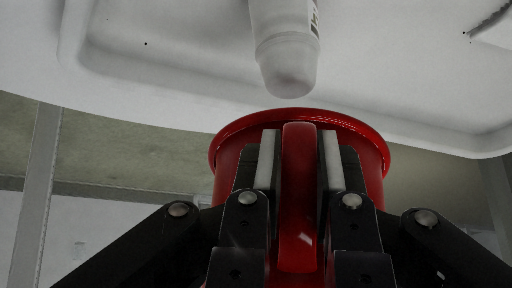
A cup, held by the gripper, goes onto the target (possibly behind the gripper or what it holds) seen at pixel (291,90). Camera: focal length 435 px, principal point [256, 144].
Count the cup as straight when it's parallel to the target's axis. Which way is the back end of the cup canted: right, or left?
It's canted left.
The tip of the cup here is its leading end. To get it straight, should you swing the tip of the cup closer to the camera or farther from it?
closer
